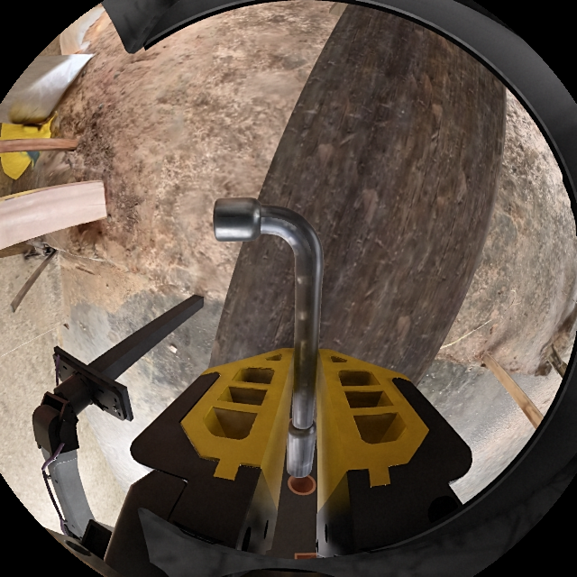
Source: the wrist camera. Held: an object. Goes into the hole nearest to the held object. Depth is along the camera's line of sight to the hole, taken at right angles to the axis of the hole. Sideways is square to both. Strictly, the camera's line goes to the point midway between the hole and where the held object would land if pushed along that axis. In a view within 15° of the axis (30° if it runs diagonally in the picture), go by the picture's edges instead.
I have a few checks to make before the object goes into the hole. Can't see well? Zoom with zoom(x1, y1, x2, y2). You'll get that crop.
zoom(220, 370, 370, 520)
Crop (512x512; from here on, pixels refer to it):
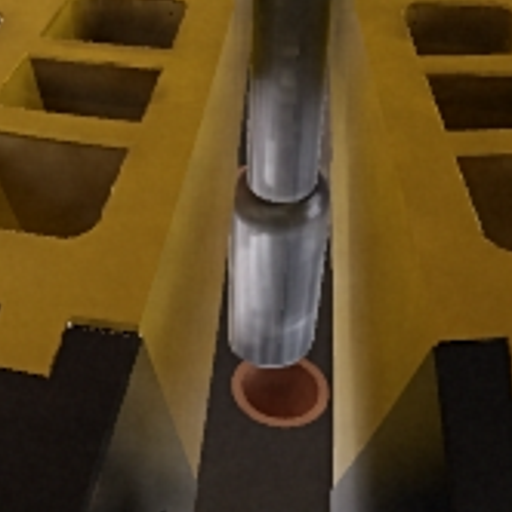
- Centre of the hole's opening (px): (280, 388)
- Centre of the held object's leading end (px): (270, 338)
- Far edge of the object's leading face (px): (286, 309)
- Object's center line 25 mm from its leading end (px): (274, 247)
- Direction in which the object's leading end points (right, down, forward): [0.01, 0.98, 0.20]
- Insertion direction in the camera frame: [-0.21, 0.95, 0.24]
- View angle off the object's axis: 34°
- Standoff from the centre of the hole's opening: 33.7 mm
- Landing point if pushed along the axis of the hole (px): (228, 419)

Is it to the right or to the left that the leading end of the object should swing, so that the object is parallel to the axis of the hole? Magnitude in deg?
12° left

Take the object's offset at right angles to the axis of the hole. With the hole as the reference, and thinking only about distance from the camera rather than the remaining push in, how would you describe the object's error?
Closer to the camera than the target

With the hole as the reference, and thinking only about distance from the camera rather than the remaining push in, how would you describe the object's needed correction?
Further from the camera
